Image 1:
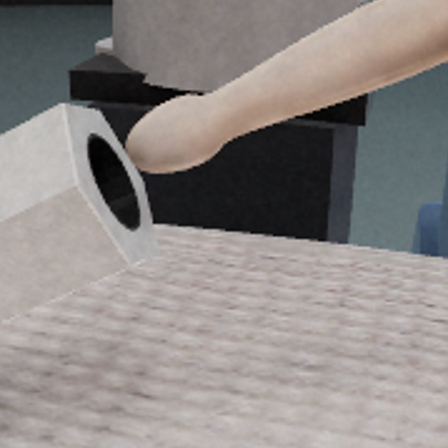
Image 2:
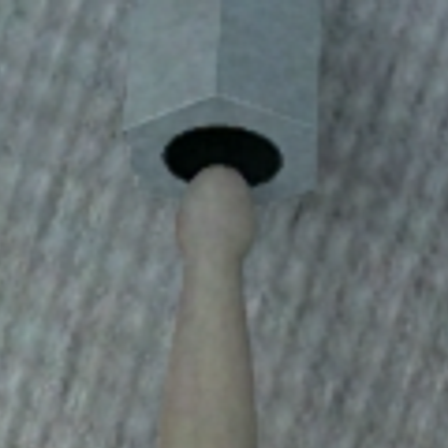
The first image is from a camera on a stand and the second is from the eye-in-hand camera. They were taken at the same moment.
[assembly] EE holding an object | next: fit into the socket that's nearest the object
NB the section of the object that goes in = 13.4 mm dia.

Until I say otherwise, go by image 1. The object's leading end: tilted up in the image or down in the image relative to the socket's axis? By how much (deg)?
1 degree up

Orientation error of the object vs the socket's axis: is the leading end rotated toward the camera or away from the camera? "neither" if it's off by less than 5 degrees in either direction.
neither

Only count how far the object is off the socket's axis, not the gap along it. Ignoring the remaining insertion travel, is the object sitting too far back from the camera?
No.

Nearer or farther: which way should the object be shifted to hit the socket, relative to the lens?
Farther
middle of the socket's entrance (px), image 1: (114, 181)
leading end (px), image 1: (129, 156)
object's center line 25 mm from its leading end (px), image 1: (251, 101)
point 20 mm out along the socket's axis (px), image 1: (208, 137)
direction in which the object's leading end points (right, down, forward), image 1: [-0.89, 0.37, 0.28]
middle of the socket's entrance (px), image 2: (222, 159)
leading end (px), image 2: (219, 171)
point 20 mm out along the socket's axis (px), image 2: (216, 251)
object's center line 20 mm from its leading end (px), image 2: (215, 268)
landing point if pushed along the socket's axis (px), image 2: (221, 148)
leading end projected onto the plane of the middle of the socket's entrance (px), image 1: (105, 168)
